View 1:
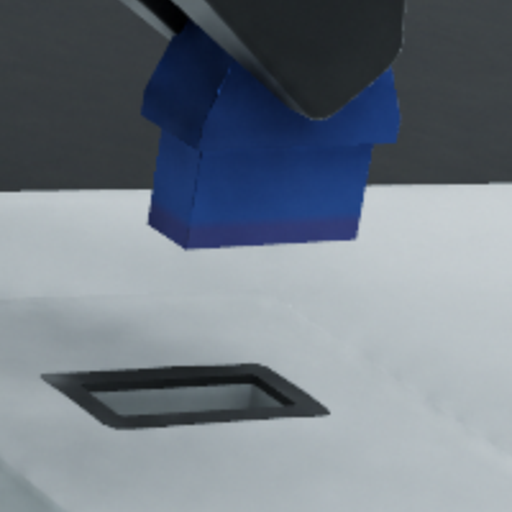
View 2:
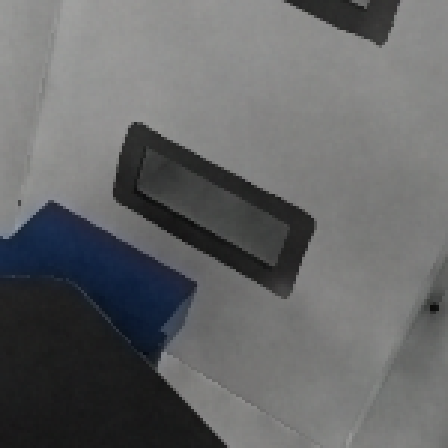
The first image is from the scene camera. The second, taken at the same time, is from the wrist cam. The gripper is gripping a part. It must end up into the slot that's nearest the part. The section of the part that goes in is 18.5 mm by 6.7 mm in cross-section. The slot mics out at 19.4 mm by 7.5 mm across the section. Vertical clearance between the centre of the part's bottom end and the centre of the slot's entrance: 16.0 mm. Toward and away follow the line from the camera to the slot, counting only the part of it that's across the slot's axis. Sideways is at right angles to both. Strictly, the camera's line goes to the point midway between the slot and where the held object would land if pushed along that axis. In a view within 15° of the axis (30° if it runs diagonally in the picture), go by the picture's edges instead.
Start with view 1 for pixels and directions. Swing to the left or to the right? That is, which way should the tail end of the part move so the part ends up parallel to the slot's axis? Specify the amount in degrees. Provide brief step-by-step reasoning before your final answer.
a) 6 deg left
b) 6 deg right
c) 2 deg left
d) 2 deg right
Leading end at [252, 232]
10 mm back along its center line: [270, 126]
If it were straight, that would be at [274, 126]
The difference has a component of 3.3 px to the left
At about 11.32 px/mm, that's 3.3 / 11.32 = 0.3 mm
Its tail end leans asin(0.3 / 10) = 2° that way, so its leading end points to the right
Answer: d
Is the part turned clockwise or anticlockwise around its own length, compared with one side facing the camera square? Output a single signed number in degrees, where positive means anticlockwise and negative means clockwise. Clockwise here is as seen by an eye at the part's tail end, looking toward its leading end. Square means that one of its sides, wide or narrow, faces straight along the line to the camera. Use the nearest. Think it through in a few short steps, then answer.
Across its leading end, its midline runs from [165, 236] to [336, 227]
Square to the camera, that would run from [150, 214] to [354, 249]
So it's rolled about 36° anticlockwise
Answer: +36
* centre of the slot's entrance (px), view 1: [188, 395]
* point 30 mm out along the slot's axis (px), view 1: [251, 80]
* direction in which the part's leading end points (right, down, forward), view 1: [-0.17, 0.92, 0.35]
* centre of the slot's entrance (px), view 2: [208, 208]
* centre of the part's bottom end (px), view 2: [116, 262]
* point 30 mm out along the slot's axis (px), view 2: [63, 355]
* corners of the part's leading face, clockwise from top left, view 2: [50, 199], [198, 283], [183, 326], [40, 243]
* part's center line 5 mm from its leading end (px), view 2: [92, 288]
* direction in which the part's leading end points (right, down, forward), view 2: [0.51, -0.45, 0.73]
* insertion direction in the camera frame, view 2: [0.54, -0.43, 0.72]
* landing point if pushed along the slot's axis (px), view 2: [189, 191]
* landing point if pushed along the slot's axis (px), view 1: [219, 396]
